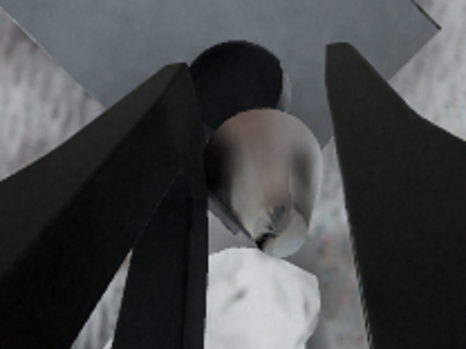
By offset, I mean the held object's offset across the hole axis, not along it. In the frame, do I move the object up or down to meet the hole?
up
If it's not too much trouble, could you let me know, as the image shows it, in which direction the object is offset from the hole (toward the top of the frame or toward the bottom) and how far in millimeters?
Toward the bottom of the frame, 3 mm
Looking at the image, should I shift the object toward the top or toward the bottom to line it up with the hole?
Shift it toward the top of the image.
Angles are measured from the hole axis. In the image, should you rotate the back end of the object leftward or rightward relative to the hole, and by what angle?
Leftward, 2.1°
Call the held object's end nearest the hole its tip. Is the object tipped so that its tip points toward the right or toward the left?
Its tip points toward the left.
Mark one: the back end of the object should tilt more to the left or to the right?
left
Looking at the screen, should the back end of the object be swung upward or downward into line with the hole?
upward
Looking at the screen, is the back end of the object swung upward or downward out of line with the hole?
downward
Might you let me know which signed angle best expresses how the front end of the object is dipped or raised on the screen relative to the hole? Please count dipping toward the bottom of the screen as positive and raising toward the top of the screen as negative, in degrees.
-6.2°
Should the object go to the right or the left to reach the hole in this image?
The left
